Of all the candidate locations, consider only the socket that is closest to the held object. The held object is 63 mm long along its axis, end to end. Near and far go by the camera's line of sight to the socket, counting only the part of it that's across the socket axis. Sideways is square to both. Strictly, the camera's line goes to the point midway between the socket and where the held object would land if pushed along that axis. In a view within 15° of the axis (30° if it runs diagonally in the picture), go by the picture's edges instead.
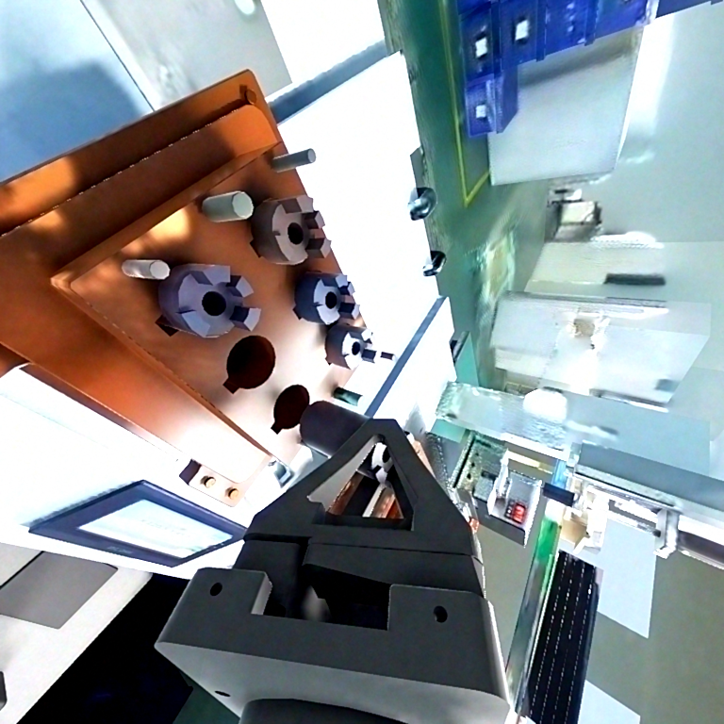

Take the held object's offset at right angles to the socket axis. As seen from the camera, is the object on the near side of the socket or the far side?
far
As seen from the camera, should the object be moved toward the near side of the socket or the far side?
near
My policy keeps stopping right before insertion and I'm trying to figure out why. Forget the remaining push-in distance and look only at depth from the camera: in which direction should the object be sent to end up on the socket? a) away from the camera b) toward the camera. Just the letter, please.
b
